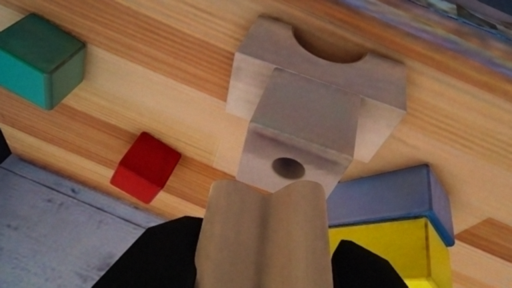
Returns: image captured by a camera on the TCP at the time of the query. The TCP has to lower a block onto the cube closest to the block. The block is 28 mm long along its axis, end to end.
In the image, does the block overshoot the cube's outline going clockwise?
No.

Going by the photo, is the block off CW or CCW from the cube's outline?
It's off 17.0° CCW.
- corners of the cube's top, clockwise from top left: [248, 122], [355, 160], [319, 211], [234, 180]
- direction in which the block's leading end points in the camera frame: [0.09, -0.68, 0.72]
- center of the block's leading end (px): [270, 213]
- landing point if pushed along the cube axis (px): [292, 140]

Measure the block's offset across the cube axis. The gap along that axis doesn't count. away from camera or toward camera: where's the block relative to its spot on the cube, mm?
toward camera, 13.9 mm

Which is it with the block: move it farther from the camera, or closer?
Move it farther from the camera, 13.9 mm.
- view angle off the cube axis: 52.5°
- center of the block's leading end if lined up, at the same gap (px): [266, 241]

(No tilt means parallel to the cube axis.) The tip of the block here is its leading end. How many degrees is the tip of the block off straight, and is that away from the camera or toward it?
5.6°, away from the camera

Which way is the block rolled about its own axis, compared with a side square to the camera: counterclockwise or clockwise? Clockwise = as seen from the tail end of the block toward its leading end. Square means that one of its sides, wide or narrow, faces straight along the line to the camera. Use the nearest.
counterclockwise

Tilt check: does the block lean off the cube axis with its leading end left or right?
left
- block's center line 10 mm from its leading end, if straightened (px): [257, 254]
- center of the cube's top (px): [287, 171]
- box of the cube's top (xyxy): [234, 122, 355, 211]
